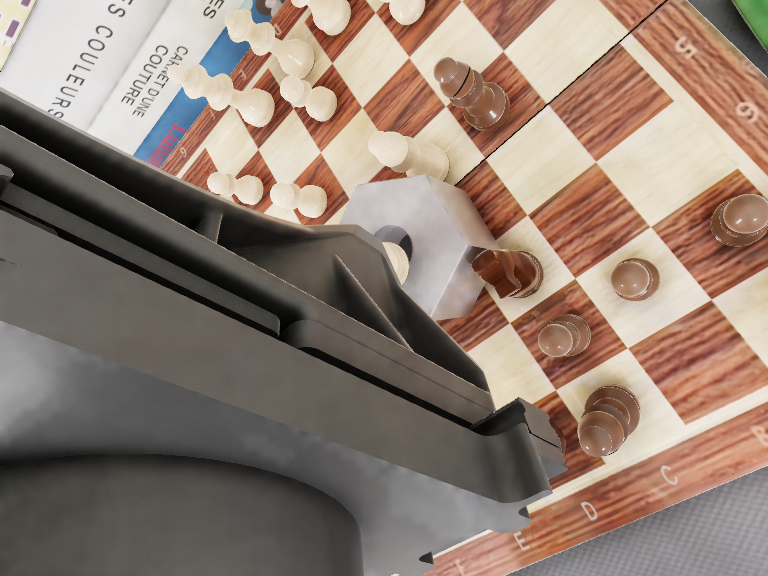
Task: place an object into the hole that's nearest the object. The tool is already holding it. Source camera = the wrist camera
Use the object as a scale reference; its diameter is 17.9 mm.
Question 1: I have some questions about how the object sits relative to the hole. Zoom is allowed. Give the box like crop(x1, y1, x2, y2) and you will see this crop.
crop(300, 200, 450, 350)
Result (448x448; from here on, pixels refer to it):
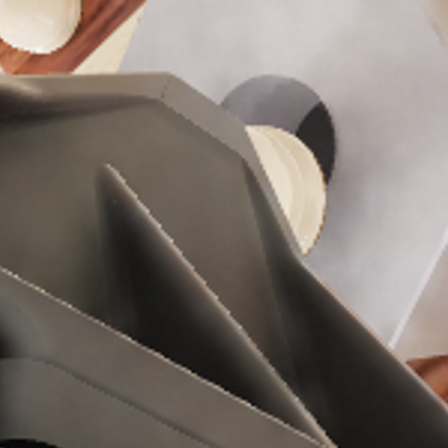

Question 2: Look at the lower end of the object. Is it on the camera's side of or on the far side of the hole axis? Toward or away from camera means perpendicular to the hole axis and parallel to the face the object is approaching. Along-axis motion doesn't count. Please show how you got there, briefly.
Leading end at [263, 203], hole at [269, 149]
Gap along the axis ≈ 5.9 mm
Pushed straight in, it lands at [287, 204]
Its miss has a component of 23.6 px towards the camera
Scale that way ≈ 7.09 px/mm
Offset = 23.6 / 7.09 = 3.3 mm
=> Camera's side

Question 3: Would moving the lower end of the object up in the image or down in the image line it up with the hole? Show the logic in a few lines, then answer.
Leading end at [263, 203], hole at [269, 149]
Gap along the axis ≈ 5.9 mm
Pushed straight in, it lands at [287, 204]
Its miss has a component of 53.1 px down in the image
Scale that way ≈ 8.19 px/mm
Offset = 53.1 / 8.19 = 6.5 mm
=> Up

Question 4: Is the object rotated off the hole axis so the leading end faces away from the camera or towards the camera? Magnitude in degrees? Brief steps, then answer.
If it were straight, the object would be seen about 30° from end-on
It's seen about 34° from end-on
Its tail end leans 34 - 30 = 4° away from the camera, so its leading end points towards the camera
=> Towards, 4°
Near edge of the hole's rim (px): [335, 155]
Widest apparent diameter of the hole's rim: 152 px
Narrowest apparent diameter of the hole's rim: 130 px
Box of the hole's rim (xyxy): [205, 74, 336, 225]
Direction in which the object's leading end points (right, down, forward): [0.57, 0.06, 0.82]
